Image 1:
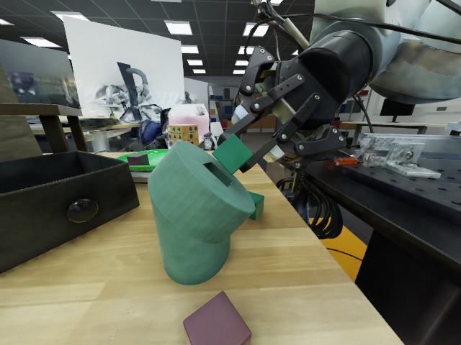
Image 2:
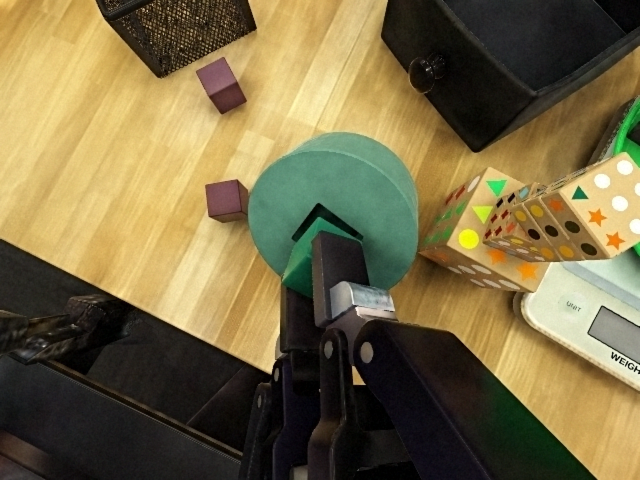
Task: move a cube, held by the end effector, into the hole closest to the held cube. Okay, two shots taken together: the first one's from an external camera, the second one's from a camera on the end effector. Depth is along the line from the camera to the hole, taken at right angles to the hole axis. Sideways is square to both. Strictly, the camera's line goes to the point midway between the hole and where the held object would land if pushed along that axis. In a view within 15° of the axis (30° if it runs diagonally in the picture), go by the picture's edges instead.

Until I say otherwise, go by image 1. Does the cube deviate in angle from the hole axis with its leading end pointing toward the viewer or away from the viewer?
Toward
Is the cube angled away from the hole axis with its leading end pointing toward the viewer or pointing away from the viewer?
Toward
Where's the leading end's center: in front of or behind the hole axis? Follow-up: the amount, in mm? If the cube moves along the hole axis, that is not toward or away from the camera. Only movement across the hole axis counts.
Behind, 1.7 mm
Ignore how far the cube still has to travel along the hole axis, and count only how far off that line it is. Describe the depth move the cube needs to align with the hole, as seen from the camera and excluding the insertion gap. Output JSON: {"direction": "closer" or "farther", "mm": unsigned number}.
{"direction": "closer", "mm": 1.7}
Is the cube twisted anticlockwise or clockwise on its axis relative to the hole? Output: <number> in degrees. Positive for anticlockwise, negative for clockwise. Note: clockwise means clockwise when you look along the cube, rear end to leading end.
-1
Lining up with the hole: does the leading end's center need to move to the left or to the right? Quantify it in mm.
Right, 2.9 mm
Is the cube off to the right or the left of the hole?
It's off to the left.
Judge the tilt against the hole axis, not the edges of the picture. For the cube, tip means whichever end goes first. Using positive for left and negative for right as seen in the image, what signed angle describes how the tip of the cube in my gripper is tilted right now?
6°
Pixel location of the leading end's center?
(222, 165)
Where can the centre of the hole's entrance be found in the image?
(218, 173)
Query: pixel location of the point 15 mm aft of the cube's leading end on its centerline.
(234, 154)
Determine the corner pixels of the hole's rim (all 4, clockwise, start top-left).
(202, 163), (211, 162), (232, 181), (228, 188)
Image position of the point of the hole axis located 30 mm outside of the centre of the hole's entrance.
(241, 148)
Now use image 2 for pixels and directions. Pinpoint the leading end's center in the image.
(327, 243)
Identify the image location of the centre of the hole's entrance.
(325, 237)
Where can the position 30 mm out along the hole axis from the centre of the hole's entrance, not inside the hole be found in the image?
(306, 273)
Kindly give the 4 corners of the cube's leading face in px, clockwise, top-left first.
(318, 215), (363, 241), (334, 267), (293, 245)
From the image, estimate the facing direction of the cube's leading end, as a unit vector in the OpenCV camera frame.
[0.17, -0.68, 0.71]
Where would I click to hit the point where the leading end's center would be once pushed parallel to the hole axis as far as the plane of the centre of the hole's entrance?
(331, 235)
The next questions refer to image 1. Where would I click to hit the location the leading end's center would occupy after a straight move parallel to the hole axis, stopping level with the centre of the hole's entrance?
(216, 171)
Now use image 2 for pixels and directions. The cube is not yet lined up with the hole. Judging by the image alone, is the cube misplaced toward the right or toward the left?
Toward the right
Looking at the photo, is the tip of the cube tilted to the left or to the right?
To the left.
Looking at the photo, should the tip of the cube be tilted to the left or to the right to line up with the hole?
To the right.
